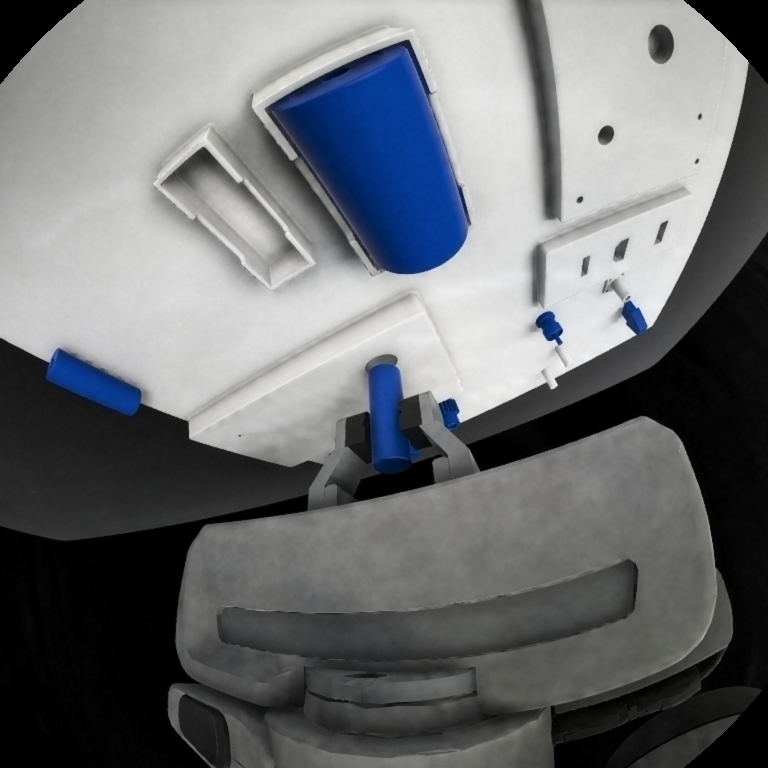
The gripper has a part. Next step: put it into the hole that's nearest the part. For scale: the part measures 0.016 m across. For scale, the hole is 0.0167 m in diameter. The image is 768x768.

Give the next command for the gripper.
Swing the part's tail end 11° right and 12° to the far side, pivoting on its leading end. Then guide it straight in.
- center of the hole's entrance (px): (381, 364)
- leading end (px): (384, 374)
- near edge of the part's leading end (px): (380, 363)
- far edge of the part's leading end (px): (386, 384)
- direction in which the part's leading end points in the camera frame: [-0.07, -0.78, 0.63]
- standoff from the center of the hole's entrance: 6 mm
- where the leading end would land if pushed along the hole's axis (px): (380, 364)
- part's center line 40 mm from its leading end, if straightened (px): (410, 449)
